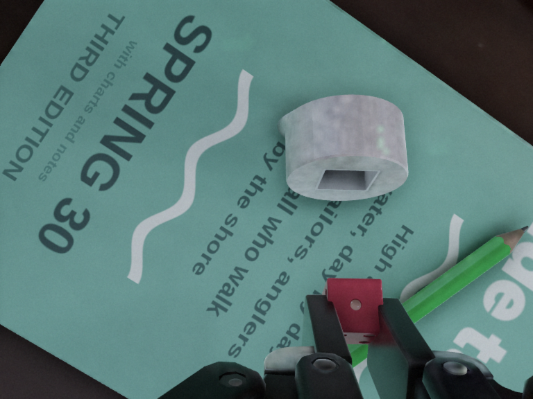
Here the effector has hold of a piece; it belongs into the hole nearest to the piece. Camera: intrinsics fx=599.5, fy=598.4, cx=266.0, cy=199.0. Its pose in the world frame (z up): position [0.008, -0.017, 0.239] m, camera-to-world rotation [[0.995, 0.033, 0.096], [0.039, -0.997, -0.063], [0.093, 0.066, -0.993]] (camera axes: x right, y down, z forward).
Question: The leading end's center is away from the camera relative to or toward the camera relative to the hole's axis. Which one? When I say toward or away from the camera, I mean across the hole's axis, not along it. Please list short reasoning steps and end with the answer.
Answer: Leading end at (350, 286), hole at (346, 180)
Gap along the axis ≈ 34.1 mm
Pushed straight in, it lands at (344, 173)
Its miss has a component of 6.6 px toward the camera
Scale that way ≈ 1.24 px/mm
Offset = 6.6 / 1.24 = 5.3 mm
Answer: Toward
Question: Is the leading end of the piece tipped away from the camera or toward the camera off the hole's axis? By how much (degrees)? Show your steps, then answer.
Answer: Leading end at (350, 286)
10 mm back along its center line: (352, 321)
If it were straight, that would be at (352, 322)
The difference has a component of 0.5 px toward the camera
At about 0.55 px/mm, that's 0.5 / 0.55 = 0.9 mm
Its rear end leans asin(0.9 / 10) = 5° that way, so its leading end points away from the camera
Answer: Away, 5 degrees
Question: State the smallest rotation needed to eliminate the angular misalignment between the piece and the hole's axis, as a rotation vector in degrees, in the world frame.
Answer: [5, 1, 1]
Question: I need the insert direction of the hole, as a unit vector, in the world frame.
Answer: [0.00, 0.91, -0.41]
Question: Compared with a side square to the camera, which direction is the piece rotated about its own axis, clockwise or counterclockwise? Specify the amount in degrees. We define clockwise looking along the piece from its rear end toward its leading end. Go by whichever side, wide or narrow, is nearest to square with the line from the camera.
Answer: Clockwise, 9 degrees
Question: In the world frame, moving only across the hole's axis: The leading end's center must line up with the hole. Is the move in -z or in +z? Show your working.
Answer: Move right ≈ 0.4 mm, along [0.97, 0.10, 0.22]
Move away from the camera ≈ 5.4 mm, along [0.24, -0.39, -0.89]
z: 0.4 × 0.22 + 5.4 × -0.89 = -4.7 mm
Answer: -z
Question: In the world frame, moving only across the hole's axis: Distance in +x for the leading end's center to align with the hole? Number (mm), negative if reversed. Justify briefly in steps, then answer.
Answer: Move right ≈ 0.4 mm, along [0.97, 0.10, 0.22]
Move away from the camera ≈ 5.4 mm, along [0.24, -0.39, -0.89]
x: 0.4 × 0.97 + 5.4 × 0.24 = 1.7 mm
Answer: 1.7
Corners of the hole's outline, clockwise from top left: (325, 169), (378, 171), (365, 190), (317, 189)
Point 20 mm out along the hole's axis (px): (349, 242)
